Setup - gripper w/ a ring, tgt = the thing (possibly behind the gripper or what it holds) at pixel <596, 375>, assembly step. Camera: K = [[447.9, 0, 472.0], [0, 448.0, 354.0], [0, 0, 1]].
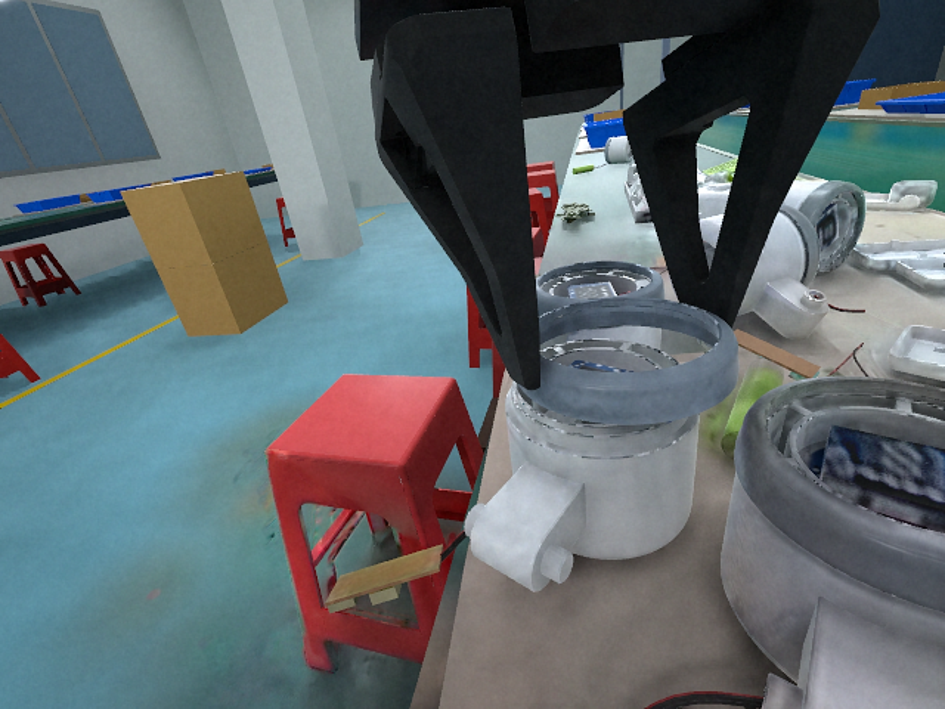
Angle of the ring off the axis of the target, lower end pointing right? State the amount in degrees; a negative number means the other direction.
1
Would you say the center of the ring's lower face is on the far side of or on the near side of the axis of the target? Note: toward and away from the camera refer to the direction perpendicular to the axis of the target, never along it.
near side
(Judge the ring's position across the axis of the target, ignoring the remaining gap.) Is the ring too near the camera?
Yes
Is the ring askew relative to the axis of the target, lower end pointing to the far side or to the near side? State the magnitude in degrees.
1° to the near side
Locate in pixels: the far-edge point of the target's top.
(597, 337)
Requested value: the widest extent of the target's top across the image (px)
178
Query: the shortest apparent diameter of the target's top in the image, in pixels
88
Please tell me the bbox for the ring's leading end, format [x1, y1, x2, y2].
[516, 324, 738, 425]
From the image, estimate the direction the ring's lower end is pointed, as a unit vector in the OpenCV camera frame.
[0.15, 0.89, 0.43]
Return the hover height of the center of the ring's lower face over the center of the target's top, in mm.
5.3
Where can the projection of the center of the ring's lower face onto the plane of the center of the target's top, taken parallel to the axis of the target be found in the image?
(618, 380)
